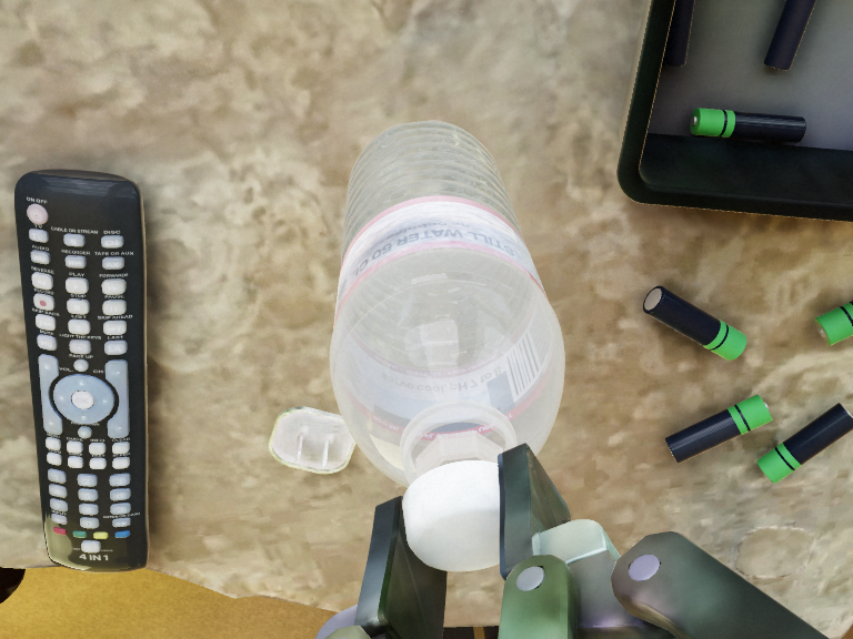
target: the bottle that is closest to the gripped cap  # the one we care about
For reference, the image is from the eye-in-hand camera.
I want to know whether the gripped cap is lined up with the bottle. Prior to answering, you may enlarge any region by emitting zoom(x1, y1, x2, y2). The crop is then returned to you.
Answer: zoom(400, 390, 570, 560)
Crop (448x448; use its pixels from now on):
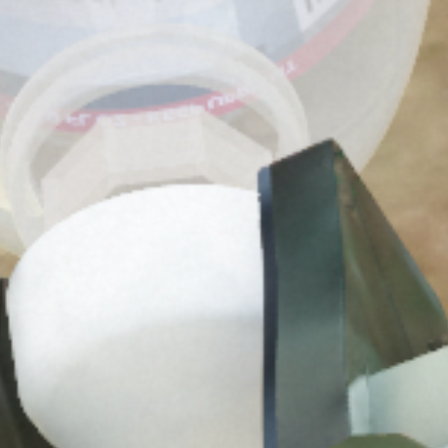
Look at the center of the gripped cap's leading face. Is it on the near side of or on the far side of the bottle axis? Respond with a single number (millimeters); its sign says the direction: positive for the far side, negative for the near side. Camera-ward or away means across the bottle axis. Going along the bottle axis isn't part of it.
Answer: -2.2
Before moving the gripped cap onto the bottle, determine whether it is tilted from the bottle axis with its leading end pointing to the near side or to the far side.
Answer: near side
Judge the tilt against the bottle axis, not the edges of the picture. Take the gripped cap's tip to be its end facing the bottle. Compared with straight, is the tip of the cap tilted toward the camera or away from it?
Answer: The tip is tilted 14.3° toward the camera.
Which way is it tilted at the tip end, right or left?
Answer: left
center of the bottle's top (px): (167, 260)
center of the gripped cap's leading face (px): (168, 283)
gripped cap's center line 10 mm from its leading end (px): (185, 388)
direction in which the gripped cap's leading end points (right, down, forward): [-0.11, -0.68, 0.72]
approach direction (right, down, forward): [-0.05, -0.49, 0.87]
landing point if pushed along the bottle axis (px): (162, 240)
